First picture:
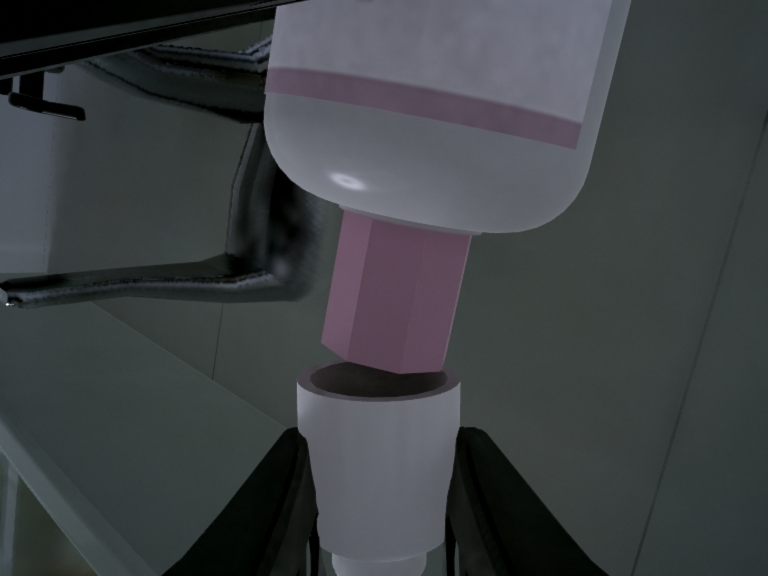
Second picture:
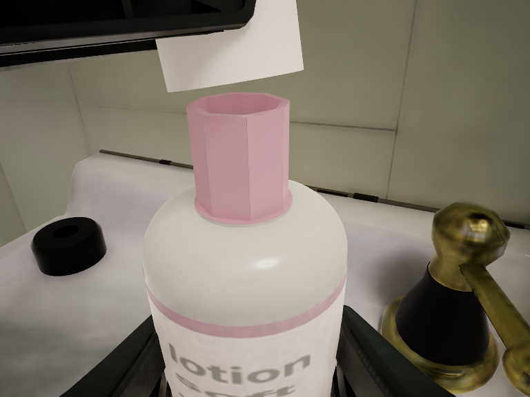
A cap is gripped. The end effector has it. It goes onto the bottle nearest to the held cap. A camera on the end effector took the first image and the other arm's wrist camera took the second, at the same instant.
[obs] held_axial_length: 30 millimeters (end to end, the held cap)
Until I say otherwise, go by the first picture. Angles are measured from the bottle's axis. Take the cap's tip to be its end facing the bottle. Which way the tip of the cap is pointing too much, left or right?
It points too much to the left.
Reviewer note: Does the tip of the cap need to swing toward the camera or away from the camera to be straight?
The tip needs to swing 3° toward the camera.
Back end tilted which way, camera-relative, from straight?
Toward the camera.
